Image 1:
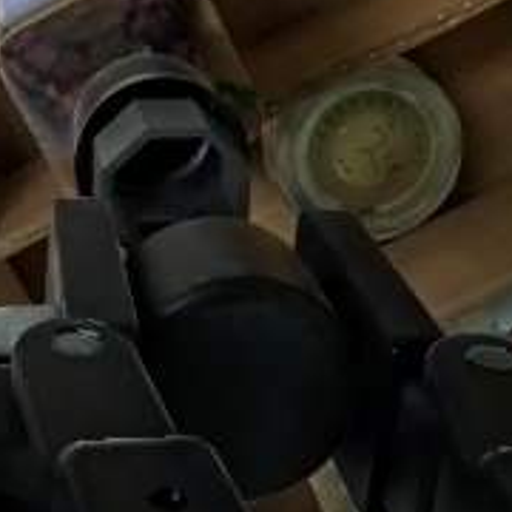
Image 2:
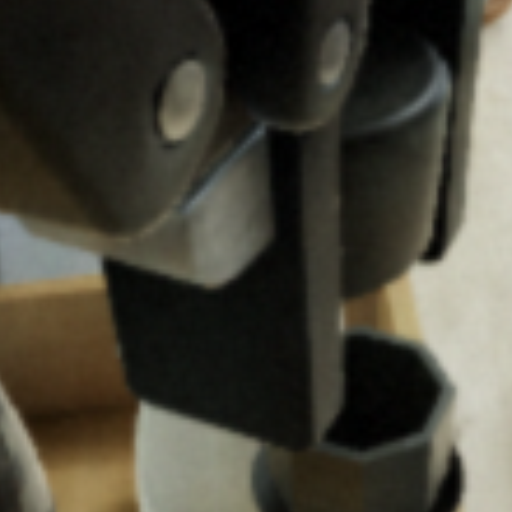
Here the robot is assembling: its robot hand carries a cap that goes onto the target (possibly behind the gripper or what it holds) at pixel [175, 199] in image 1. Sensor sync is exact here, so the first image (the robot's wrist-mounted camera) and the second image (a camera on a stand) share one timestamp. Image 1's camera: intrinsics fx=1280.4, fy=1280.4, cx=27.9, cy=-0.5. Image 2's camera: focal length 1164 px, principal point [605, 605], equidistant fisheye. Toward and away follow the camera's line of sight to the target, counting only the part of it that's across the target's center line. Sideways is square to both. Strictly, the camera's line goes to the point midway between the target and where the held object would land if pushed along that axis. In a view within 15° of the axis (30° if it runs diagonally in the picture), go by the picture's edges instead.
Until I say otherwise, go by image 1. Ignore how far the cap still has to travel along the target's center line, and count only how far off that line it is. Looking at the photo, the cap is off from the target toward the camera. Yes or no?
No
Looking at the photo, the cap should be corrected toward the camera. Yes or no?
Yes
